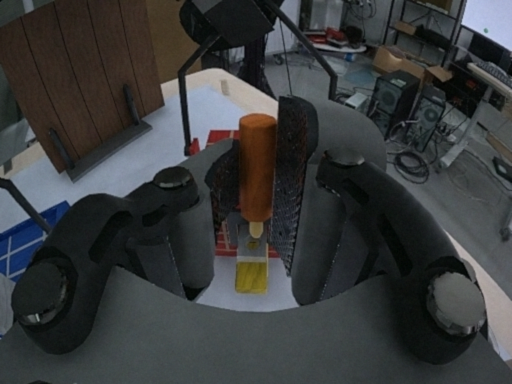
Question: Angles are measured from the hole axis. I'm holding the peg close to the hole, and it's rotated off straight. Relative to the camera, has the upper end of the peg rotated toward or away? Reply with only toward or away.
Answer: away
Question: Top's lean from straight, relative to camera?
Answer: 11° away from the camera.
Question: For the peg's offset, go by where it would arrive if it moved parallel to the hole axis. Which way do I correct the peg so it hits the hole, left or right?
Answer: left
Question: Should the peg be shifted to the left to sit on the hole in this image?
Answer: Yes
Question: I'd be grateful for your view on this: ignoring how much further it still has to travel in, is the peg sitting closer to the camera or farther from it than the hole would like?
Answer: closer
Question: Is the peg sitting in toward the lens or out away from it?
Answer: in
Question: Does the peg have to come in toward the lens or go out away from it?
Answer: out
